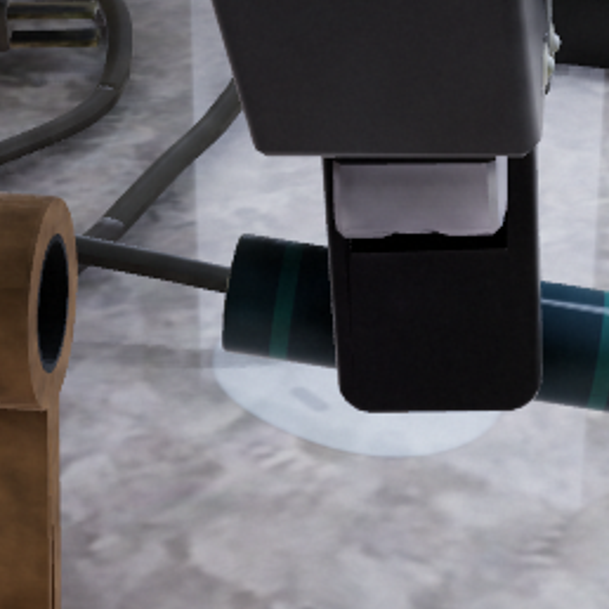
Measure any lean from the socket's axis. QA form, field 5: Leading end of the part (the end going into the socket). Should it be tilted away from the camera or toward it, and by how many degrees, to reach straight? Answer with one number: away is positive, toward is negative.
4.9°

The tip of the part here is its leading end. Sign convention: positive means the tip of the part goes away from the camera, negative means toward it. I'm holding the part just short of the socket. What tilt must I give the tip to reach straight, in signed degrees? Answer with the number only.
4.9

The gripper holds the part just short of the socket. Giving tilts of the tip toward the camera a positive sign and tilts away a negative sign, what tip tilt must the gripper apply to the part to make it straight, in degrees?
-4.9°

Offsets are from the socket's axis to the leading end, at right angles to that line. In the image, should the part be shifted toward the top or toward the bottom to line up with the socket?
Toward the bottom

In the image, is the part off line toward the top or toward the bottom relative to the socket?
Toward the top

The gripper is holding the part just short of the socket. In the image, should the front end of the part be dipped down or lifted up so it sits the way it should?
down

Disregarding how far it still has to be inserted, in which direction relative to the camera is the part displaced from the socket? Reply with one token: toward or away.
toward

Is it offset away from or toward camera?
Toward

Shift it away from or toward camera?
Away
